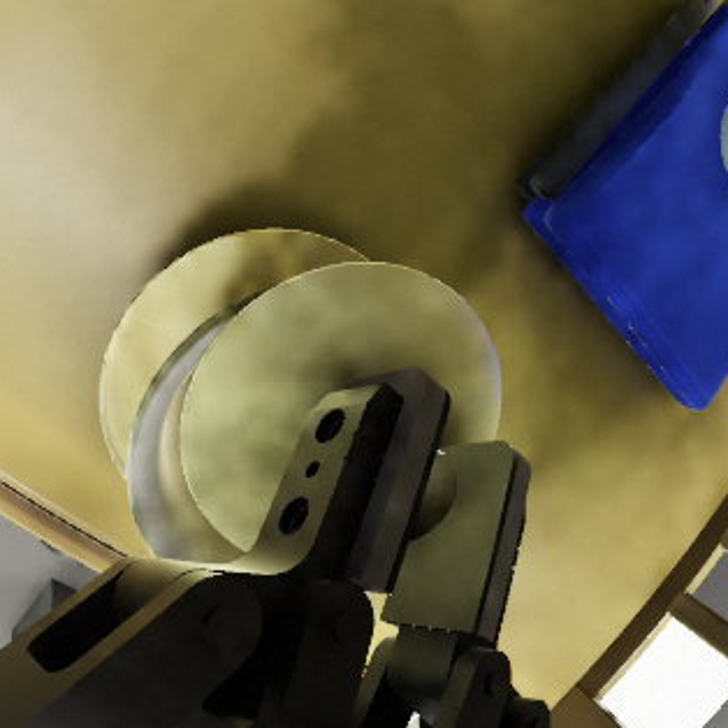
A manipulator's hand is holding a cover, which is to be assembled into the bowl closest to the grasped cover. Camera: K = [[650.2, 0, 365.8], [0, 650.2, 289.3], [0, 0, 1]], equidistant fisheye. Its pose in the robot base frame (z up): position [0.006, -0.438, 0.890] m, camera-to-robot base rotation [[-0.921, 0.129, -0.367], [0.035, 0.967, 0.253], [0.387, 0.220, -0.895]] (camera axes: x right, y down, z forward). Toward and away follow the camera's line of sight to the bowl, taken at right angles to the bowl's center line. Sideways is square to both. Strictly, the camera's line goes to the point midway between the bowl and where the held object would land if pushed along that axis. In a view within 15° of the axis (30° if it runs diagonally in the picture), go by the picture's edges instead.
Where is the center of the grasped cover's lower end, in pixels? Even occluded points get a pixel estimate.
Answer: [352, 429]

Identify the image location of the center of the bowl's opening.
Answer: [320, 465]

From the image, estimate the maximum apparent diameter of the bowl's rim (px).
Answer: 353

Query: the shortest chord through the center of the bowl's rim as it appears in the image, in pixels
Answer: 296

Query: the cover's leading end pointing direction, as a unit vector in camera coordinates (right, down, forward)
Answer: [-0.36, -0.25, 0.90]

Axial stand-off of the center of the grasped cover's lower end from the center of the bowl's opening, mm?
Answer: 6.6 mm

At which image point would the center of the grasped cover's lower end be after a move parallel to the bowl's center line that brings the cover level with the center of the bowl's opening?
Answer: [341, 417]

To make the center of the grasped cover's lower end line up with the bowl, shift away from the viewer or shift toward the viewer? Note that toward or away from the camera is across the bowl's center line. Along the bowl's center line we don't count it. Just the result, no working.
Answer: Away

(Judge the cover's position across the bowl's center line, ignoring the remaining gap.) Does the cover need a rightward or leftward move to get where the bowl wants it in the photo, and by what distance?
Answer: Leftward, 10.6 mm

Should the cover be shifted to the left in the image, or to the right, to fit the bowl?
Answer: It should be shifted to the left.

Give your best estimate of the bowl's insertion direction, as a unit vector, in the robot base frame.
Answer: [0.00, 0.00, -1.00]

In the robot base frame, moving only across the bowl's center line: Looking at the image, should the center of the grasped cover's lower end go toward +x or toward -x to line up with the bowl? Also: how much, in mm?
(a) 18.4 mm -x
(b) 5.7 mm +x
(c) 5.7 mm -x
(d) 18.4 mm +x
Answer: b

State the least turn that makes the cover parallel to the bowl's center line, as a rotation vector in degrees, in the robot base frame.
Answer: [1, -2, 0]

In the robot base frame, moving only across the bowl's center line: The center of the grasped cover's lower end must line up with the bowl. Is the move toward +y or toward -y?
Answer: +y

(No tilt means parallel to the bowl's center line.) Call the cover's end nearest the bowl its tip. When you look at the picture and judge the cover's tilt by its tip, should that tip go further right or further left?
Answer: The tip should go further left.

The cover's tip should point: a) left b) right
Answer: a

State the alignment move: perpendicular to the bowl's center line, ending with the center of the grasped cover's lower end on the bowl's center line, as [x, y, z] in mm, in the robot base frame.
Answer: [5.7, 11.1, 0.0]
